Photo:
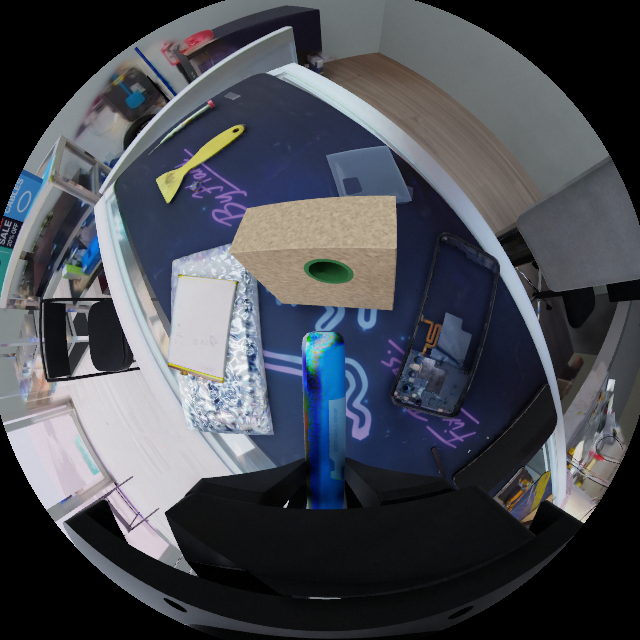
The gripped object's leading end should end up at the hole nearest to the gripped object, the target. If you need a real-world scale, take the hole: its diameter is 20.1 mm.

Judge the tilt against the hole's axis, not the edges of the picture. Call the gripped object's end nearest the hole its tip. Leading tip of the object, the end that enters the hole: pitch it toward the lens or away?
Away
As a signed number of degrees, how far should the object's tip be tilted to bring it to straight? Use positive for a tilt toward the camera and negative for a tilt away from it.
-11°
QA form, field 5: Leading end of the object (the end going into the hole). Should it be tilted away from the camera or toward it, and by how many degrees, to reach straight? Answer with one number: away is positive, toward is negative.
11°
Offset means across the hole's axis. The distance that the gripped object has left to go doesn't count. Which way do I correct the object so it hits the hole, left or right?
left
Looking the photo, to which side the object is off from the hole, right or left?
Right
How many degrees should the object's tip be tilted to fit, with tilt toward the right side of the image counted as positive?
10°
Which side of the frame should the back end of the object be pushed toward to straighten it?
Left
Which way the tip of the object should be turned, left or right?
It should be turned to the right.
